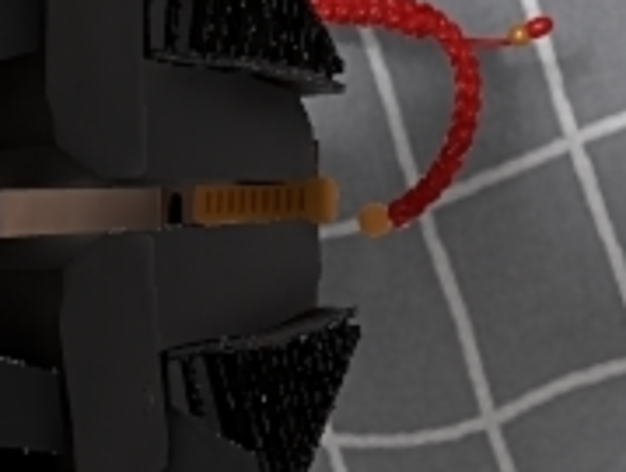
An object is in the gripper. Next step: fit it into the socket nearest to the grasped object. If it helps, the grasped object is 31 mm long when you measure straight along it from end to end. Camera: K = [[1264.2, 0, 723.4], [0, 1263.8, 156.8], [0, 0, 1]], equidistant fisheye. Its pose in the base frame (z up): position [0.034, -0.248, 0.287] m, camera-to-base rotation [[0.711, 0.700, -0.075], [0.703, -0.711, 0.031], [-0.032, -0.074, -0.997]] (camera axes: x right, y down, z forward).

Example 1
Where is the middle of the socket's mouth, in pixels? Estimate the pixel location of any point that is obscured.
[175, 217]

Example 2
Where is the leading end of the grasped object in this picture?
[197, 203]

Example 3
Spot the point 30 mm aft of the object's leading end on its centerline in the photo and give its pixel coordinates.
[331, 199]

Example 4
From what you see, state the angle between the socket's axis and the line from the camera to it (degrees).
63.4°

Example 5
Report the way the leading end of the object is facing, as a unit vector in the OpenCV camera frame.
[-0.93, 0.04, 0.36]

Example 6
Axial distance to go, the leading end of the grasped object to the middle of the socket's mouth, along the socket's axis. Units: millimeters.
4 mm

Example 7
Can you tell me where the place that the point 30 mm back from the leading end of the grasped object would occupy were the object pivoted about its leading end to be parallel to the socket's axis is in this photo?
[361, 201]

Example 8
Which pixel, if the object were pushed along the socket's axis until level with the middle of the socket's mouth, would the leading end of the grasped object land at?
[175, 203]

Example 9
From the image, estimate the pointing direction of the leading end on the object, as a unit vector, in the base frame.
[-0.66, -0.67, -0.33]

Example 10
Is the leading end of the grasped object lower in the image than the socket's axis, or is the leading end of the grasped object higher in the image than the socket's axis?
higher

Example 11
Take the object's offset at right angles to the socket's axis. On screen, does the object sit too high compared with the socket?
Yes

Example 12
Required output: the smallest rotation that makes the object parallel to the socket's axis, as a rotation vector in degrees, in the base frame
[-14, 14, 0]

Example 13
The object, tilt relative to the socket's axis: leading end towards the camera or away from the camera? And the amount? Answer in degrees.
away, 19.5°

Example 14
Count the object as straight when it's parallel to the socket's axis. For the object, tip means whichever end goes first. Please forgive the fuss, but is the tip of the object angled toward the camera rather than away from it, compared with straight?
No

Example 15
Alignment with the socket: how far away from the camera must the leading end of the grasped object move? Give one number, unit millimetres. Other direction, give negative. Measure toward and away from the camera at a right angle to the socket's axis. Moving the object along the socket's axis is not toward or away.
0
